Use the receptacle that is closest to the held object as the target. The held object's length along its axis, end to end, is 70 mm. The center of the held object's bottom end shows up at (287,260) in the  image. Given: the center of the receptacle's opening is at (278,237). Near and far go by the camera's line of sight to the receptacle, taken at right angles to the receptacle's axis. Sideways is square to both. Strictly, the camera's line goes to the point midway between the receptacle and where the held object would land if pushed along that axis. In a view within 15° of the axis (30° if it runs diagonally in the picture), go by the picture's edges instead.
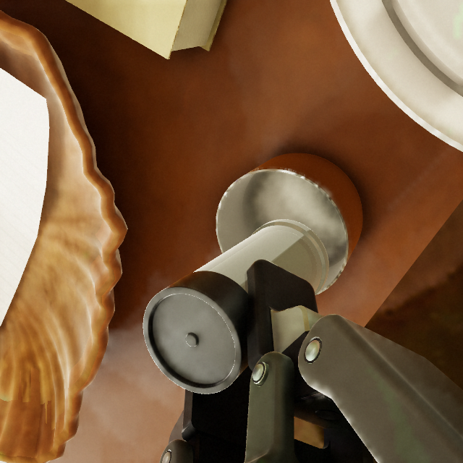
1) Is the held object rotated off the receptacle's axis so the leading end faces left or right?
right
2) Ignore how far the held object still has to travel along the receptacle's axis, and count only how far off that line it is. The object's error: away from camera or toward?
Away from the camera.
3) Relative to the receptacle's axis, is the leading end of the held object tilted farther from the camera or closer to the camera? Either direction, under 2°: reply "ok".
farther
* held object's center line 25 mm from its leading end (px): (260,283)
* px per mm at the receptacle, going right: 2.6
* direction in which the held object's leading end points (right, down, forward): [0.47, -0.27, 0.84]
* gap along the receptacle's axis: 2.6 mm
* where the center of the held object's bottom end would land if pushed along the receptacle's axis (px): (290,257)
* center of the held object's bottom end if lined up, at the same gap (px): (275,239)
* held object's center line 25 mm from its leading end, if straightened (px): (262,291)
